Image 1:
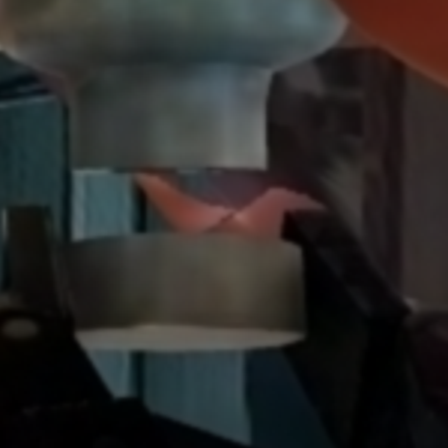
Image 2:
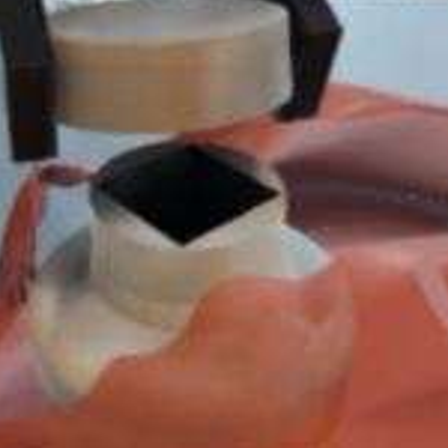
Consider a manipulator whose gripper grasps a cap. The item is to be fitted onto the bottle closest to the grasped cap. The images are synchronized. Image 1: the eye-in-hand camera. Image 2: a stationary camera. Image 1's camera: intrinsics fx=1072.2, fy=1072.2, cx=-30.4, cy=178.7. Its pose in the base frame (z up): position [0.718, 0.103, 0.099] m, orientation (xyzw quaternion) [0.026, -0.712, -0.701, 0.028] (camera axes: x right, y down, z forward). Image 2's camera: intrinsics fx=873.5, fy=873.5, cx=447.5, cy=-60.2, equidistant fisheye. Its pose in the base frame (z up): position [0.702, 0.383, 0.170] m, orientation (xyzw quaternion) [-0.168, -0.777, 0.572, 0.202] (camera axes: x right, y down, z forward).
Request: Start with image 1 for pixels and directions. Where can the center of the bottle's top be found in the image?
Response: (166, 170)
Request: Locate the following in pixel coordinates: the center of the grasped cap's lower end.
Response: (168, 256)
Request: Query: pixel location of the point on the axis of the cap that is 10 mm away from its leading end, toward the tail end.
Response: (170, 321)
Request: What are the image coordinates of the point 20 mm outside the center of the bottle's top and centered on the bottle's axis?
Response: (167, 295)
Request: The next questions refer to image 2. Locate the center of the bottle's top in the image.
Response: (187, 190)
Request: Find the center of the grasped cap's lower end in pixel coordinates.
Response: (166, 95)
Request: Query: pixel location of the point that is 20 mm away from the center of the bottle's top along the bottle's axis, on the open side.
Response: (186, 74)
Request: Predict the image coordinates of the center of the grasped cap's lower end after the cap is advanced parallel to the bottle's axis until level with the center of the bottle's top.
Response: (167, 168)
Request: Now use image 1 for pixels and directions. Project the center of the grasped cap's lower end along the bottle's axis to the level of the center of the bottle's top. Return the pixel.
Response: (167, 169)
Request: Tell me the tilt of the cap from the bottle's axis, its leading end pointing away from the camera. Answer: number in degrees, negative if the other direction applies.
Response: 13
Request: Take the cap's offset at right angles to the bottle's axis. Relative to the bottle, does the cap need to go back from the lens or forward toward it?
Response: Back from the lens, 7.1 mm.
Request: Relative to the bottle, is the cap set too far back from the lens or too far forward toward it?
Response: Too far forward toward the lens, 7.1 mm.
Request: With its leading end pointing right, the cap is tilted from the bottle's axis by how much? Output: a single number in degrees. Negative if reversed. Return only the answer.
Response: -1
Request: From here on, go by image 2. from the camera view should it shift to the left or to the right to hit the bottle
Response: to the right
